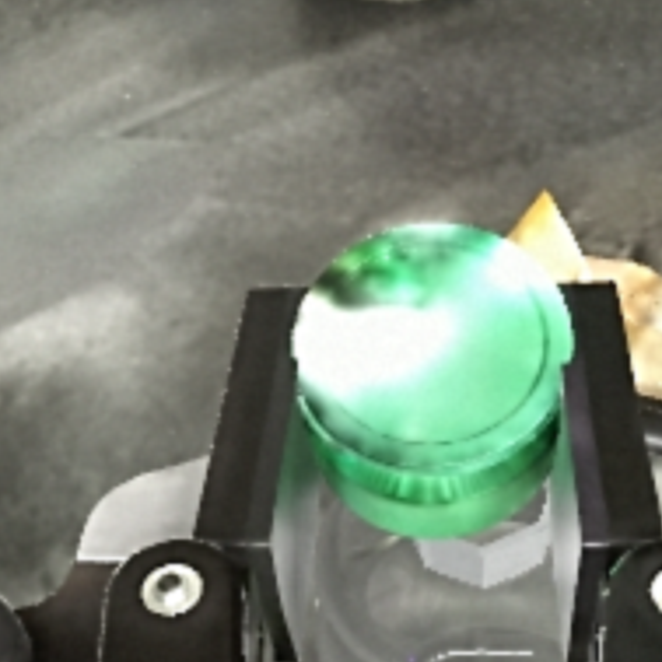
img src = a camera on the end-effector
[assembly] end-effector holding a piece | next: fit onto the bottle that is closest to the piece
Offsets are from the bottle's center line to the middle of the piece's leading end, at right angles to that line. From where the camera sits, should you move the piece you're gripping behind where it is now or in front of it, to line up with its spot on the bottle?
Behind

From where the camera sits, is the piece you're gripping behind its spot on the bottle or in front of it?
In front

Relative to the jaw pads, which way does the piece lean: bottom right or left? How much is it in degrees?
0 degrees

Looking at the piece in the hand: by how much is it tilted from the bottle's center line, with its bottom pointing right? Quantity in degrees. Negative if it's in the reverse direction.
-1

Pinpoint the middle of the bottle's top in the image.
x=479, y=472

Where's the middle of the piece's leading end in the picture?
x=436, y=419

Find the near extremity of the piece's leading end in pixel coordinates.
x=447, y=539

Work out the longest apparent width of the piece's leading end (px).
253 px

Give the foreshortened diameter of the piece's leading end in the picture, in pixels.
229 px

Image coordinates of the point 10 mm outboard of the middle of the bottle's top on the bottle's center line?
x=477, y=444

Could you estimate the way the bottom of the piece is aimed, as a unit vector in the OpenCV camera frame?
[0.07, 0.52, 0.85]

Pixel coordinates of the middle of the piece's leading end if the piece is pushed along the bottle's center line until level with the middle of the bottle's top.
x=446, y=492

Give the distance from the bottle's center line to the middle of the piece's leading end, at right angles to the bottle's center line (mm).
5.5 mm
